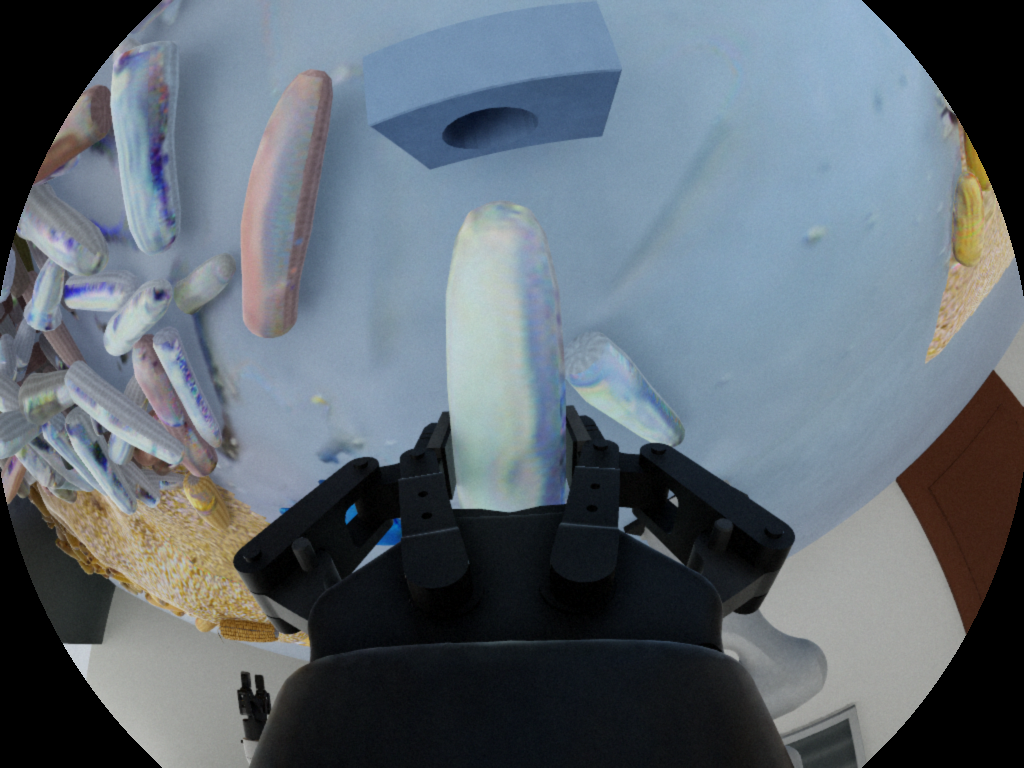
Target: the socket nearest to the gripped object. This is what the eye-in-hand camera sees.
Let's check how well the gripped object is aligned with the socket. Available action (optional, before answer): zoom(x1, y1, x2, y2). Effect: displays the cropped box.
zoom(310, 60, 800, 550)
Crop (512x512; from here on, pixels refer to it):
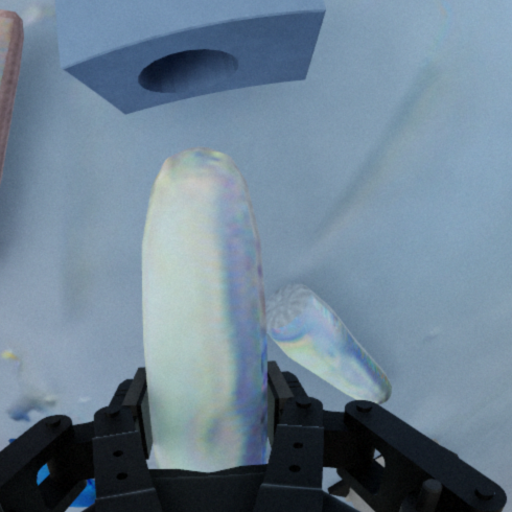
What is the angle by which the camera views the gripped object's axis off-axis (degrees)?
71°
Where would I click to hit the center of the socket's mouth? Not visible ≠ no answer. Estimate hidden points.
x=188, y=73
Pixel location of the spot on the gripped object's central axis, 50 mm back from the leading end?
x=204, y=284
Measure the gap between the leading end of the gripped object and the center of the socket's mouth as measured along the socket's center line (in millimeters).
33.6 mm
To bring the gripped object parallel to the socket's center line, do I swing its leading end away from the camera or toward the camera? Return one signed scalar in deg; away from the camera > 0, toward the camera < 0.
-6
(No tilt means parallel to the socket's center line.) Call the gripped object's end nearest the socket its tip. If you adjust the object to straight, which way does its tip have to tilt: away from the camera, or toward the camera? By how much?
Toward the camera, 6 degrees
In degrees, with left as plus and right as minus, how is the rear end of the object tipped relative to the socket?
+7°
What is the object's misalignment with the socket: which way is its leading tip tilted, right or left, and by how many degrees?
Right, 7 degrees
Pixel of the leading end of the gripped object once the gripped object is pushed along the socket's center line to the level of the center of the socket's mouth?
x=183, y=73
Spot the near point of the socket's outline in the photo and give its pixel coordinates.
x=184, y=50
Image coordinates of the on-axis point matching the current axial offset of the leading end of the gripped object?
x=203, y=151
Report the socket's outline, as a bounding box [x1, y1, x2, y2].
[138, 49, 238, 92]
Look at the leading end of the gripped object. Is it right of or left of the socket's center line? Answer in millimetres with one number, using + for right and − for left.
-2.1
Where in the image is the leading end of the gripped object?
x=197, y=151
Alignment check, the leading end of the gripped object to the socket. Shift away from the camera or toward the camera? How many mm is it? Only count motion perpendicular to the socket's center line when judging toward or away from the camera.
Away, 0.5 mm
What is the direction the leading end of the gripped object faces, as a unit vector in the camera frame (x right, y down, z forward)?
[-0.05, -0.99, -0.16]
